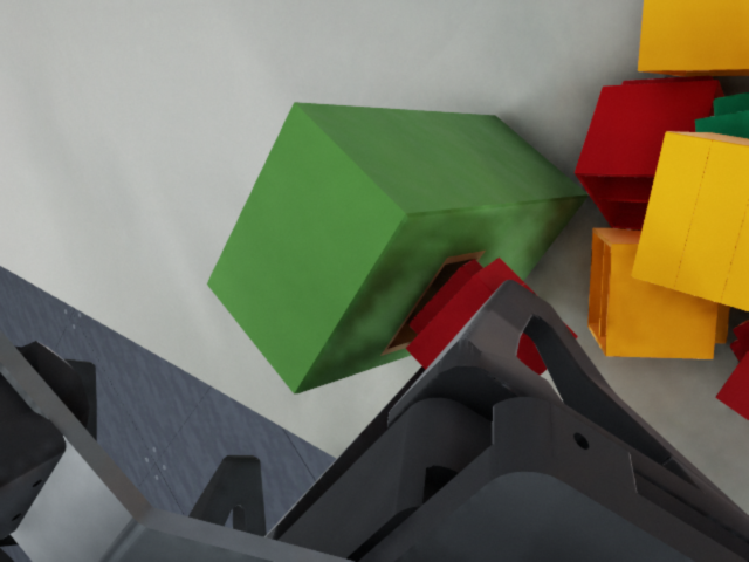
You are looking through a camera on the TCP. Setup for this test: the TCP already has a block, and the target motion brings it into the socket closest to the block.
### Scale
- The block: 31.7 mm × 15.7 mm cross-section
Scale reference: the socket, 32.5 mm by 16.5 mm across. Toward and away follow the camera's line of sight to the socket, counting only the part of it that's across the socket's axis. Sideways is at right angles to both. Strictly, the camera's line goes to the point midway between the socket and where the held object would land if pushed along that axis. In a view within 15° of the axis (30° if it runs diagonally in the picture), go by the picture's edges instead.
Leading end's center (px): [440, 291]
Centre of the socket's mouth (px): [432, 303]
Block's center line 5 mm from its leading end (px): [453, 304]
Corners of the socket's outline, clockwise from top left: [444, 264], [478, 257], [421, 338], [387, 348]
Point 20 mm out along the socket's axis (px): [480, 354]
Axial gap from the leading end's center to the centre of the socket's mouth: 3 mm
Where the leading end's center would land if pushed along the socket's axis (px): [433, 284]

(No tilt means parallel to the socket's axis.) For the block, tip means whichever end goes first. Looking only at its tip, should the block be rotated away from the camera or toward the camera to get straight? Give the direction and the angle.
Away from the camera, 14°

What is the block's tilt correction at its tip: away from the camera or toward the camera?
The tip needs 14° away from the camera.

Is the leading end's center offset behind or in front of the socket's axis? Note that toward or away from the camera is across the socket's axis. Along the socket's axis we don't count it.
In front

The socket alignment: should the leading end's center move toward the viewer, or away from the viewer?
Away

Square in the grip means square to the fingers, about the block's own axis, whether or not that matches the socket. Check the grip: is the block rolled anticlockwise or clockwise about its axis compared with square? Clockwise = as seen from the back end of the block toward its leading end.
Anticlockwise

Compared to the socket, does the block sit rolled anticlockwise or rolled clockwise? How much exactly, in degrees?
Anticlockwise, 2°

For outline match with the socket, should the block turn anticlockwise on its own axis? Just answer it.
No
